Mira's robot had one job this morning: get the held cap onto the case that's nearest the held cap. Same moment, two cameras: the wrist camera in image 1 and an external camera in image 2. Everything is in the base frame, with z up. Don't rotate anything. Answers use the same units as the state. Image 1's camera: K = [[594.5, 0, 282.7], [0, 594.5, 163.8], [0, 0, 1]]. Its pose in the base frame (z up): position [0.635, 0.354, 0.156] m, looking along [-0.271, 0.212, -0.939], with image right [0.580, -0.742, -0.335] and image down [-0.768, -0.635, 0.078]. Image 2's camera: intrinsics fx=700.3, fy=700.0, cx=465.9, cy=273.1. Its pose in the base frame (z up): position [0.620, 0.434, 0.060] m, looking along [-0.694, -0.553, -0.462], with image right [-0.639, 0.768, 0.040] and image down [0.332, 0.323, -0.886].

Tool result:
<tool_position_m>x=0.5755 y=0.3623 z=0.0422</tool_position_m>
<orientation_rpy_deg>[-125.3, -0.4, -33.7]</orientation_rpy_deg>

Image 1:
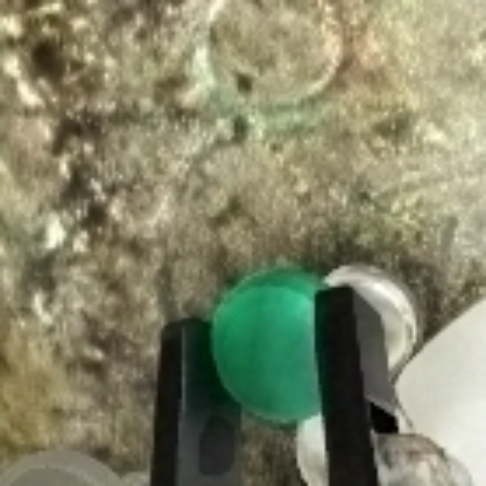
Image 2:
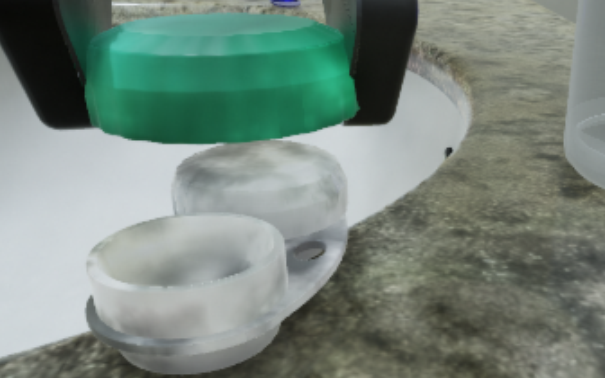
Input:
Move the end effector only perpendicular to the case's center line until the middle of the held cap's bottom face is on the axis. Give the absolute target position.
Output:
x=0.5781 y=0.3510 z=0.0422
